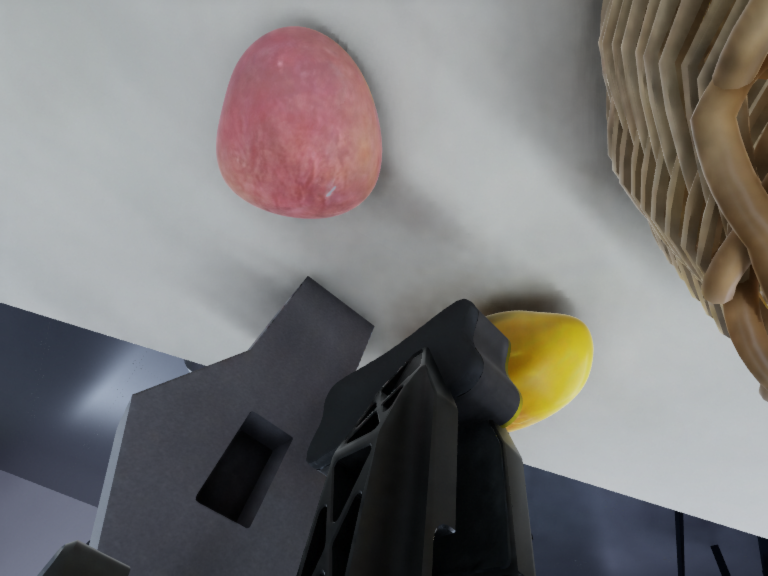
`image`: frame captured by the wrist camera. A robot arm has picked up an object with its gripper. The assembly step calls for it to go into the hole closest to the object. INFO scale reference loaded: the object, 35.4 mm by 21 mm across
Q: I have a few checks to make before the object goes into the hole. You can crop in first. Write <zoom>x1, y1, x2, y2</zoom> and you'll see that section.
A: <zoom>60, 126, 510, 576</zoom>
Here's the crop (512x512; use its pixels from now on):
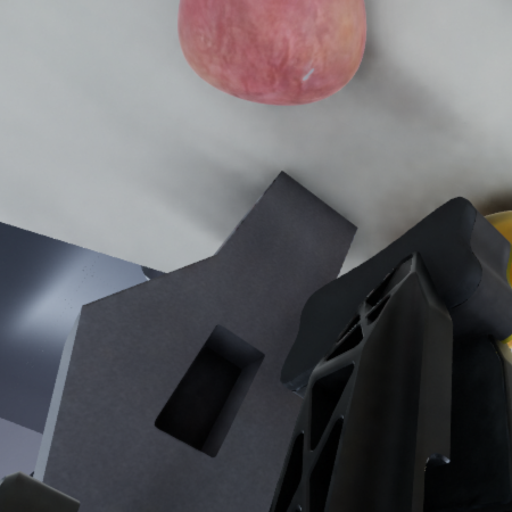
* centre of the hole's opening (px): (215, 385)
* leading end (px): (313, 354)
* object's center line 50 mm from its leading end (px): (432, 286)
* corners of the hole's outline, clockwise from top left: (217, 322), (267, 354), (214, 460), (152, 425)
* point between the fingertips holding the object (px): (443, 273)
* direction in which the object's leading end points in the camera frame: [-0.69, 0.55, 0.47]
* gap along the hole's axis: 33 mm
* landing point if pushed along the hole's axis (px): (269, 379)
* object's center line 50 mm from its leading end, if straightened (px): (415, 299)

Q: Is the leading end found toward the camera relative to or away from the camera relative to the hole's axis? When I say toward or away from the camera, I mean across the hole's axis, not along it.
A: away

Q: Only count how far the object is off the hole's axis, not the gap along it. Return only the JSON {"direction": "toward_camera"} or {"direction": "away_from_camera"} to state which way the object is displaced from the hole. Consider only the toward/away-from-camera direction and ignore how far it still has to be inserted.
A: {"direction": "away_from_camera"}

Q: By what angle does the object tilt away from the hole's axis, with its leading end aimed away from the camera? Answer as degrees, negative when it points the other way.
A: -11

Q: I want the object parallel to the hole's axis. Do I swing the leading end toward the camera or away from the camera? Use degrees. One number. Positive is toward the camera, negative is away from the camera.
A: -11

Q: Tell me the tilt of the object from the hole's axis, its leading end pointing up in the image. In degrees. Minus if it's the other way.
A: 0
